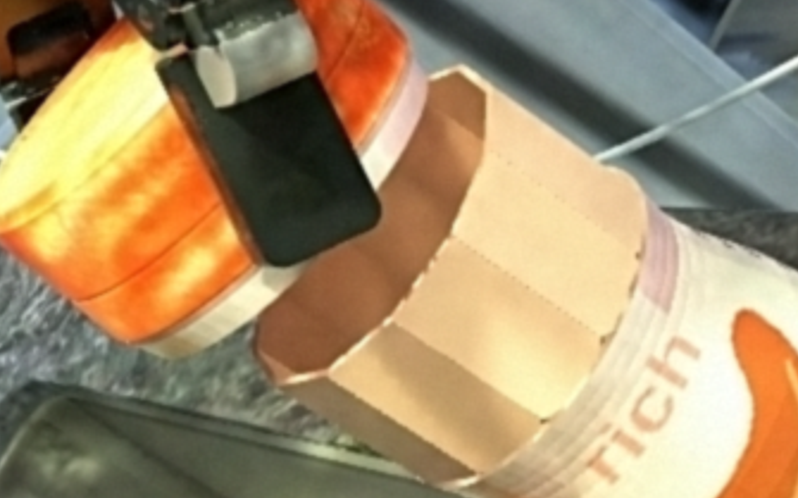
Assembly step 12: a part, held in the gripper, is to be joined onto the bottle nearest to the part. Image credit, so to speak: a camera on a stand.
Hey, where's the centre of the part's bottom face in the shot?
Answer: [289, 210]

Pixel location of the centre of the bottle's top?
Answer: [370, 221]

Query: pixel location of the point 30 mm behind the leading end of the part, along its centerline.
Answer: [163, 93]

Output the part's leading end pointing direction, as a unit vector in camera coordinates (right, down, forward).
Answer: [0.68, 0.67, 0.29]

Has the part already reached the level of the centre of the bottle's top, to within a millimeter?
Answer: no

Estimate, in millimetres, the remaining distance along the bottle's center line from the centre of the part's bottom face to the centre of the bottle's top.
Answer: 12.9 mm

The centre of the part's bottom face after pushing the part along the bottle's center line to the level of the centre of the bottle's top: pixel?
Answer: [347, 248]

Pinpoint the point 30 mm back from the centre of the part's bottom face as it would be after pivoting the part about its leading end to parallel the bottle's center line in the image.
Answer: [149, 117]

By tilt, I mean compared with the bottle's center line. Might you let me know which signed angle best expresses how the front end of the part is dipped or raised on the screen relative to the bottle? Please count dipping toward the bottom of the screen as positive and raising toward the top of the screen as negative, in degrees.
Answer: +9°

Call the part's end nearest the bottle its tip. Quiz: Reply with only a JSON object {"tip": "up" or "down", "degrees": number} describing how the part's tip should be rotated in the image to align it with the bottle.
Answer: {"tip": "up", "degrees": 9}

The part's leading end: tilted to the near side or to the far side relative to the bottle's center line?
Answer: near side

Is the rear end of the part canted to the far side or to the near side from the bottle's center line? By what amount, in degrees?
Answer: far side, 6 degrees

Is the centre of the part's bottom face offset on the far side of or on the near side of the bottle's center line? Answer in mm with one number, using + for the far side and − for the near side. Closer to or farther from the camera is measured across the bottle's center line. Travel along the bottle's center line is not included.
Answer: 1.9

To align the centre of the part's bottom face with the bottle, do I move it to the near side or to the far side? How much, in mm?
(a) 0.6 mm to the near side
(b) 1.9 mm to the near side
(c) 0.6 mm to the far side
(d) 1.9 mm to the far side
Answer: b

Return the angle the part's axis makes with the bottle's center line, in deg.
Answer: 11 degrees
